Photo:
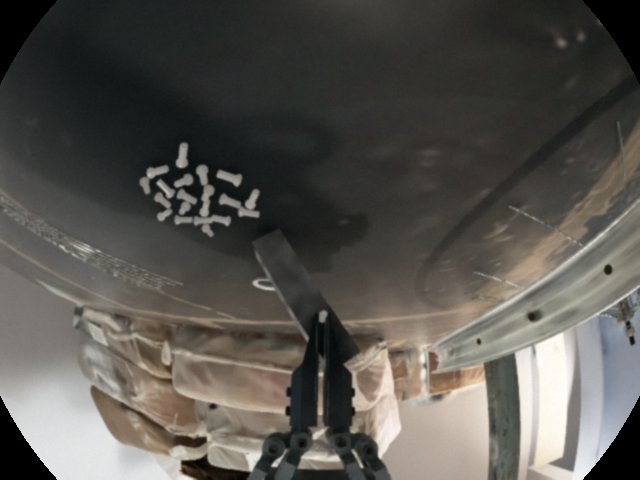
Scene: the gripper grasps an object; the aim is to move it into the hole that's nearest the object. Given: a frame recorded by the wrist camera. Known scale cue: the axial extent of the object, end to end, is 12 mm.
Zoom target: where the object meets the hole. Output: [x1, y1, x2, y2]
[260, 270, 360, 370]
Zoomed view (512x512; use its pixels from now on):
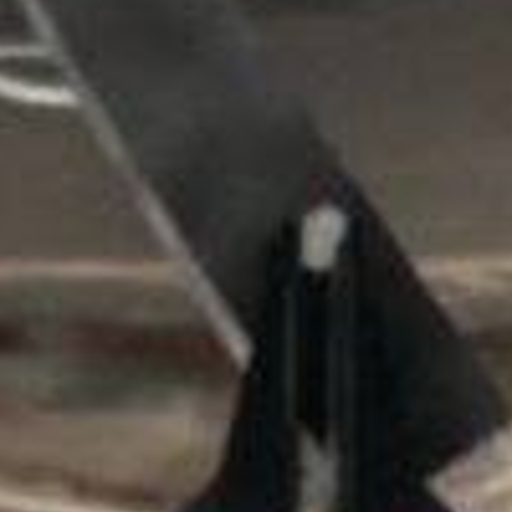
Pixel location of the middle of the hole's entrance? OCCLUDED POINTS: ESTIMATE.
(289, 259)
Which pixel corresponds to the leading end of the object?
(316, 244)
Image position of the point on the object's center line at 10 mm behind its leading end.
(325, 228)
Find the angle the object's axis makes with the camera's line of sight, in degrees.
11
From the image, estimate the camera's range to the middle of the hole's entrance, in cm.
14.1 cm
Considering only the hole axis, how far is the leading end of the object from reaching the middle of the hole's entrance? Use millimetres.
Hard to tell from nearly end-on: about 0 to 10 mm. A look from the side would help.
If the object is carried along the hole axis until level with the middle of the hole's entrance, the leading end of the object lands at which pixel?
(312, 249)
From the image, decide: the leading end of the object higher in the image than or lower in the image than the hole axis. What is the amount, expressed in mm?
1 mm higher
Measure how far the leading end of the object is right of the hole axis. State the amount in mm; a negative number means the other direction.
2
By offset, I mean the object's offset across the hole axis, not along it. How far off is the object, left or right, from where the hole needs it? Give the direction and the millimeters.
2 mm right
